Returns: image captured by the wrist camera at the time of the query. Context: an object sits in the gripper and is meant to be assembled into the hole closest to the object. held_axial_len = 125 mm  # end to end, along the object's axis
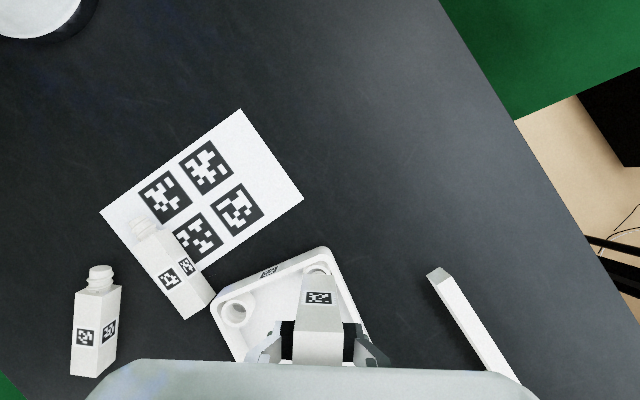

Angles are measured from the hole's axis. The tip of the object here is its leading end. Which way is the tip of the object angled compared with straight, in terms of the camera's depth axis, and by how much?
Away from the camera, 3°
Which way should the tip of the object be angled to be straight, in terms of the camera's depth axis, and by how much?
Toward the camera, 3°
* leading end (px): (318, 279)
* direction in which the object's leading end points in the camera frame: [0.00, -0.06, 1.00]
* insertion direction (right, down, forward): [0.00, -0.11, 0.99]
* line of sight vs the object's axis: 20°
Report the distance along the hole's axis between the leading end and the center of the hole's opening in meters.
Unclear at this size: probably 0.000 to 0.030 m. A closer look would help.
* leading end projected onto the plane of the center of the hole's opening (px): (318, 276)
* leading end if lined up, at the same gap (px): (316, 282)
